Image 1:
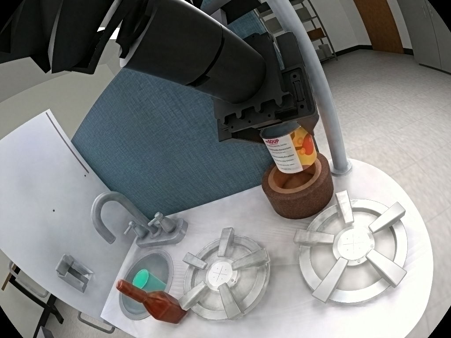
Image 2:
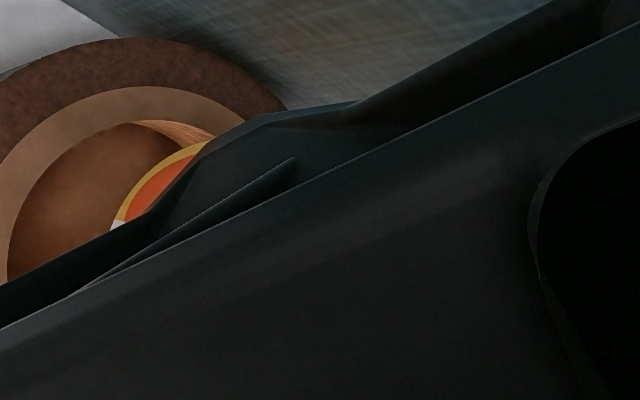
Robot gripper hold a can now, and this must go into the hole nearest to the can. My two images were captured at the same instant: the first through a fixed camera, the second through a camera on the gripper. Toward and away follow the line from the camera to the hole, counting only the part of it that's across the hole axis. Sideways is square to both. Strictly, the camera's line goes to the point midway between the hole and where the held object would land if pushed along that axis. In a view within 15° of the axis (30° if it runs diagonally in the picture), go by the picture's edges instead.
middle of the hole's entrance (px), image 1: [294, 171]
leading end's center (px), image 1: [296, 159]
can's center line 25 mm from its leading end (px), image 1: [290, 144]
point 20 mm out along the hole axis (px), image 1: [289, 161]
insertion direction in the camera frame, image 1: [0.50, 0.74, 0.45]
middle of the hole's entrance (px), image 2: [158, 259]
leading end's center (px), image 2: [230, 268]
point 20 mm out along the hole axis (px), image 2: [192, 274]
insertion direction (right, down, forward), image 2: [-0.57, -0.09, 0.81]
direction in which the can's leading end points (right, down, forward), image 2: [-0.58, -0.07, 0.81]
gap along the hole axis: 15.6 mm
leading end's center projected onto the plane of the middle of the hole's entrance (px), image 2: [201, 256]
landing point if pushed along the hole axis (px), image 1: [299, 167]
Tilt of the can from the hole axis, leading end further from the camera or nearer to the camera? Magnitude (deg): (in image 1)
nearer, 1°
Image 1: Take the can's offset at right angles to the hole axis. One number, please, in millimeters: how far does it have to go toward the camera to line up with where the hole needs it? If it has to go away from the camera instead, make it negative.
+4.4 mm
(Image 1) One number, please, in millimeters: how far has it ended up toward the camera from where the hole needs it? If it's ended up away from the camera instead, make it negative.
-4.4 mm
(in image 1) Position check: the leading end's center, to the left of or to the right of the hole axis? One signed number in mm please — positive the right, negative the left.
10.3
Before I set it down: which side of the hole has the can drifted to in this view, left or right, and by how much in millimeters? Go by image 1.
Right, 10.3 millimeters
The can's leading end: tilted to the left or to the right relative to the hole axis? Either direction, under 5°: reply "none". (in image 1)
none
